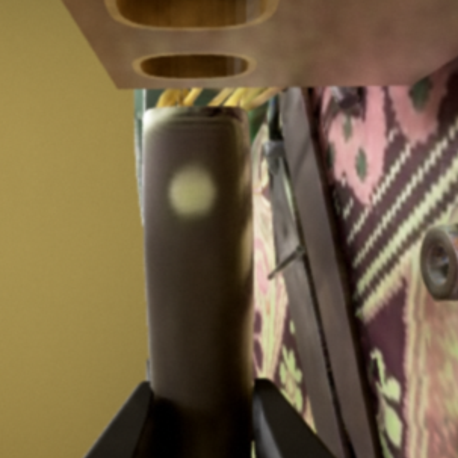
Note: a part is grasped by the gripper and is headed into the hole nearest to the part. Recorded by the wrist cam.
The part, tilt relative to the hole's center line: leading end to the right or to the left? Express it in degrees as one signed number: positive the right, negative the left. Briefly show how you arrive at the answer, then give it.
Leading end at (195, 108)
50 mm back along its center line: (202, 385)
If it were straight, that would be at (199, 396)
The difference has a component of 2.6 px to the right
At about 5.64 px/mm, that's 2.6 / 5.64 = 0.5 mm
Its back end leans asin(0.5 / 50) = 1° that way, so its leading end points to the left
Final answer: -1
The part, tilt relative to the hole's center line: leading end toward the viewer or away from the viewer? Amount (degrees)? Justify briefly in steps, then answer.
Leading end at (195, 108)
50 mm back along its center line: (202, 385)
If it were straight, that would be at (199, 396)
The difference has a component of 9.5 px away from the viewer
At about 1.6 px/mm, that's 9.5 / 1.6 = 5.9 mm
Its back end leans asin(5.9 / 50) = 7° that way, so its leading end points toward the viewer
Final answer: 7° toward
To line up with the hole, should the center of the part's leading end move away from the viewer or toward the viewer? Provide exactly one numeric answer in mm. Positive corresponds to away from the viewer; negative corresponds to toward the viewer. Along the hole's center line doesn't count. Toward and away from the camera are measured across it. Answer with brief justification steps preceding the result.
Leading end at (195, 108), hole at (194, 67)
Gap along the axis ≈ 9.3 mm
Pushed straight in, it lands at (194, 55)
Its miss has a component of 11.8 px toward the viewer
Scale that way ≈ 1.47 px/mm
Offset = 11.8 / 1.47 = 8.0 mm
Final answer: +8.0
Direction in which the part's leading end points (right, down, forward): [-0.02, -1.00, -0.08]
